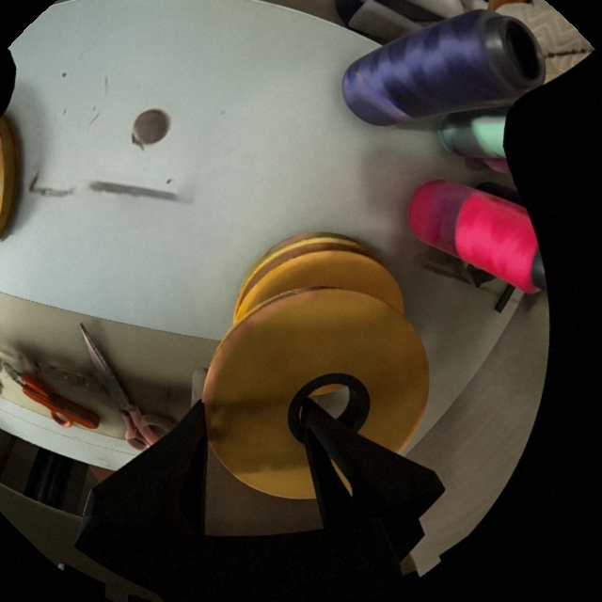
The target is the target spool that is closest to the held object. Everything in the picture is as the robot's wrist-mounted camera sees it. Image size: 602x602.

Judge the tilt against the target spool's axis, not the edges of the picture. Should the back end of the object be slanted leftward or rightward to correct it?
It should be slanted leftward.

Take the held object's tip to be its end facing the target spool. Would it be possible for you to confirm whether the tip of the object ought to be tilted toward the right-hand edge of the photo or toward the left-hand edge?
It ought to be tilted toward the right-hand edge.

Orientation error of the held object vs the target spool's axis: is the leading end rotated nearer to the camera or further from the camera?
further

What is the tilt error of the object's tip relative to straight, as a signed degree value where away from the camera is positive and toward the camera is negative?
+21°

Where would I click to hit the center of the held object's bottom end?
[321, 399]

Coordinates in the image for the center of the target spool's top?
[325, 336]

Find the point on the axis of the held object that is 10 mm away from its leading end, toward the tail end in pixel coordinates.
[327, 408]

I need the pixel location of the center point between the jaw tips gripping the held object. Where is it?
[255, 408]

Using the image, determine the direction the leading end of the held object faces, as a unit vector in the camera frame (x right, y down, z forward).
[-0.23, -0.09, 0.97]

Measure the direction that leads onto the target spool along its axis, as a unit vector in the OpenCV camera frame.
[-0.20, -0.48, 0.85]

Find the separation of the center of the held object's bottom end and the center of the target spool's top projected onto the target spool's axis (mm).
49

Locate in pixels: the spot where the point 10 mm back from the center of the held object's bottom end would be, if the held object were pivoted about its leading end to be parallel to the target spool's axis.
[326, 414]

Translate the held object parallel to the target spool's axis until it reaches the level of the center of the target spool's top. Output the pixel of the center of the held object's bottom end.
[303, 344]
